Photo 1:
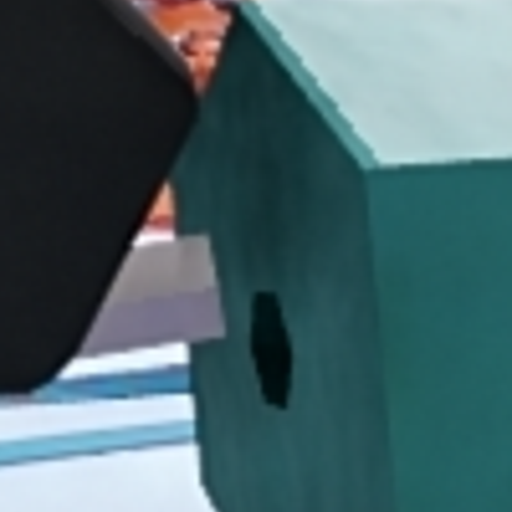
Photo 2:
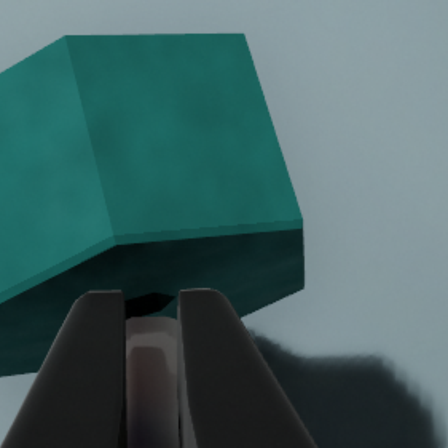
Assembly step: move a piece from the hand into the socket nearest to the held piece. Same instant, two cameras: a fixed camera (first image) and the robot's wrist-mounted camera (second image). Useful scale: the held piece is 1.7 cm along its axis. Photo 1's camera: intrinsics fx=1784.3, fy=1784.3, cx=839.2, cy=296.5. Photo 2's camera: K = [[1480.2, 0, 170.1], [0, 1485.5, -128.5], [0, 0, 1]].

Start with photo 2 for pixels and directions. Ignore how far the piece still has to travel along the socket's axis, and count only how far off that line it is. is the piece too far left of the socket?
no
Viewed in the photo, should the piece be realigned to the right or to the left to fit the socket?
Left
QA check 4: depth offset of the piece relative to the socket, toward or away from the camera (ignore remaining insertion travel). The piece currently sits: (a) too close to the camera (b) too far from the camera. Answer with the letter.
a
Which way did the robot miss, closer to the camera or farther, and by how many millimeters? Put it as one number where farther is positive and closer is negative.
-3.2 mm
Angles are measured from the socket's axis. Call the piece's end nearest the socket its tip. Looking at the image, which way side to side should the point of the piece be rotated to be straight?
Left
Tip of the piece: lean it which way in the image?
Left
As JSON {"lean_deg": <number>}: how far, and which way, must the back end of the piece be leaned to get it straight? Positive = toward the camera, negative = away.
{"lean_deg": 5}
